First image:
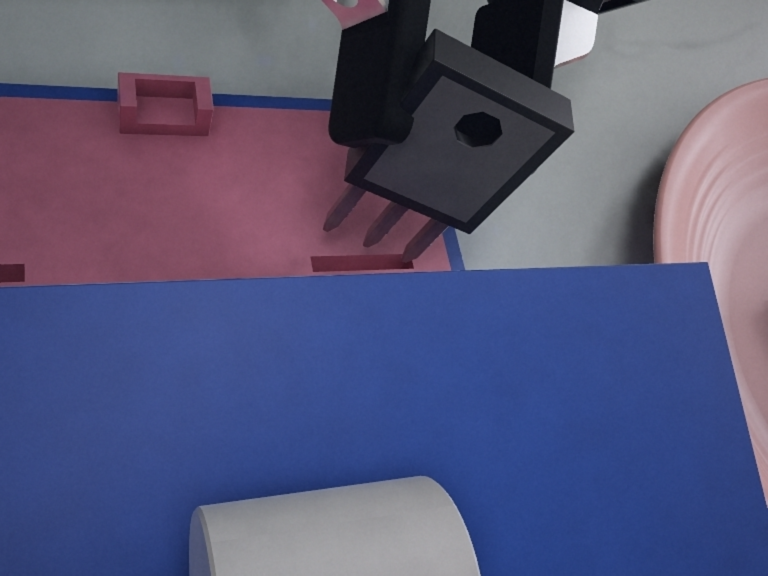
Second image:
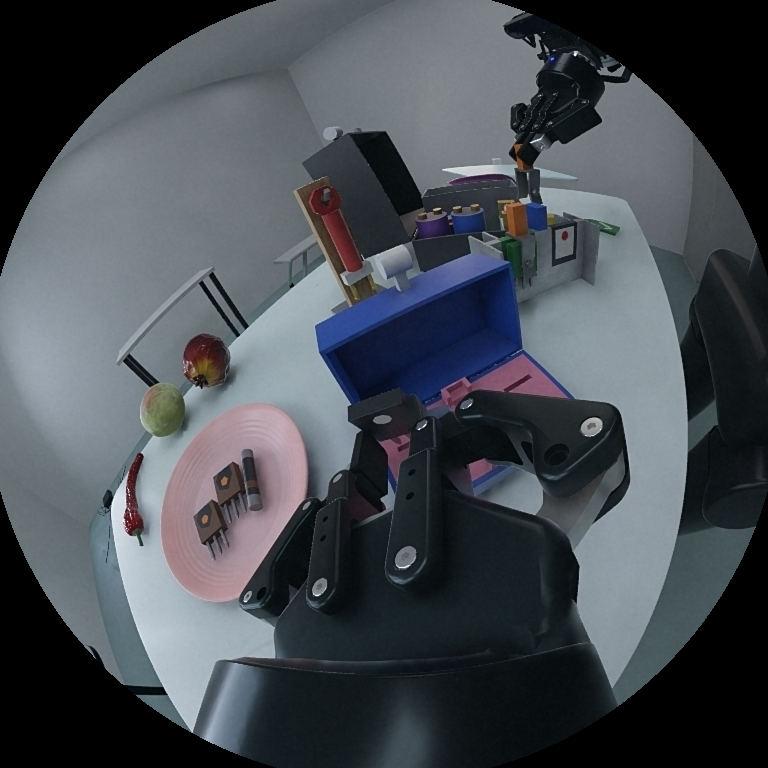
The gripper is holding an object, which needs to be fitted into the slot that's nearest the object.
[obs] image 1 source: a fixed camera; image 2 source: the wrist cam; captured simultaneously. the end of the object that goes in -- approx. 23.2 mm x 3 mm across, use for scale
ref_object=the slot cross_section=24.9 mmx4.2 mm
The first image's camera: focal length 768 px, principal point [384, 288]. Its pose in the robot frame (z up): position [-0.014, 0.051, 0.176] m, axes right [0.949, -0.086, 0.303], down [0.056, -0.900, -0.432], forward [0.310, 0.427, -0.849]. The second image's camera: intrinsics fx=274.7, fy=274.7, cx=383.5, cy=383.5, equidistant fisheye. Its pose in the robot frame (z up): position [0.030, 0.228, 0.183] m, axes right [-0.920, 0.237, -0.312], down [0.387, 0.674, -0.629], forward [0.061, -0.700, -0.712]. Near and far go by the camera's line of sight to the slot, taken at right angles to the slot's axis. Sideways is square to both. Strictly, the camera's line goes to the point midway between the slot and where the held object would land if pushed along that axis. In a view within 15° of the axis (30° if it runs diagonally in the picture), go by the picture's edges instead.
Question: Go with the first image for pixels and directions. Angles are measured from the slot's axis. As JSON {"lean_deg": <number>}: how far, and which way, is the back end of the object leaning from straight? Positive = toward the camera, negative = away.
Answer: {"lean_deg": -11.0}
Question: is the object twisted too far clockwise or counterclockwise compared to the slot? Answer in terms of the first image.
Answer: clockwise
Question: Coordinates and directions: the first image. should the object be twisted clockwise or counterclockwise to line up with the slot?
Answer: counterclockwise
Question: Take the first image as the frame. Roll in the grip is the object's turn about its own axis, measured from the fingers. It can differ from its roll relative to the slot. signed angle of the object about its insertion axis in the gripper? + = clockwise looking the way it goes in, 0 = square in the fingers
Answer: +16.4°
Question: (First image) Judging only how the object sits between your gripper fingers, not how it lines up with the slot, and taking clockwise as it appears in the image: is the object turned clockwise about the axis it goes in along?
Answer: Yes
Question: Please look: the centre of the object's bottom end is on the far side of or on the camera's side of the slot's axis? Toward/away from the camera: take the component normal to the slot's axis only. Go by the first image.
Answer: Far side
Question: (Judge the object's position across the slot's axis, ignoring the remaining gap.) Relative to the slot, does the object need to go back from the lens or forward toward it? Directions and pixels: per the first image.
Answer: Forward toward the lens, 0.8 mm.
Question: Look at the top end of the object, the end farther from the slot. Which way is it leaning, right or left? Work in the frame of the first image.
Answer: Right
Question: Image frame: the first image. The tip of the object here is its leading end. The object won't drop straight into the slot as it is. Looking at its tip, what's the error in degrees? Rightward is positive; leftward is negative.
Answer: -7.1°
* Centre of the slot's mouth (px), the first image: [363, 262]
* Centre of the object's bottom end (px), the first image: [365, 245]
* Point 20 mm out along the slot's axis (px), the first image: [389, 219]
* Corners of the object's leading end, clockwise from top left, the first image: [322, 225], [406, 258], [406, 265], [321, 231]
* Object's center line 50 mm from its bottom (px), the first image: [493, 95]
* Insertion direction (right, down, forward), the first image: [-0.30, 0.43, 0.85]
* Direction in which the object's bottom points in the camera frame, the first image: [-0.48, 0.50, 0.72]
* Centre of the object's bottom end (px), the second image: [414, 438]
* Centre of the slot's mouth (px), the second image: [414, 441]
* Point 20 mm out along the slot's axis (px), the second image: [407, 426]
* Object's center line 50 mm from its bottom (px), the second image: [376, 407]
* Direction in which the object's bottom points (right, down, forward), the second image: [0.47, 0.47, 0.75]
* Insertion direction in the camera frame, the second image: [0.31, 0.63, 0.71]
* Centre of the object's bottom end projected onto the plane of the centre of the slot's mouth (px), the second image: [416, 442]
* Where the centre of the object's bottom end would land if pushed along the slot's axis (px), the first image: [358, 256]
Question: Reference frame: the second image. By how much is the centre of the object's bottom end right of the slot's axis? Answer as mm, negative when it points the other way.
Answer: +0.9
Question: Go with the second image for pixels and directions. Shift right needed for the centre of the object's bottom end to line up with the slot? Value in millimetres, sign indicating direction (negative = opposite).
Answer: -0.9
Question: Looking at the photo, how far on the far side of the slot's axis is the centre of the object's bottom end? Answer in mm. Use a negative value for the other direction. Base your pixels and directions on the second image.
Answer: -1.6
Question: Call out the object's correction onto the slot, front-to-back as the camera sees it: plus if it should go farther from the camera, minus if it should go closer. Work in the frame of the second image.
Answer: +1.6 mm
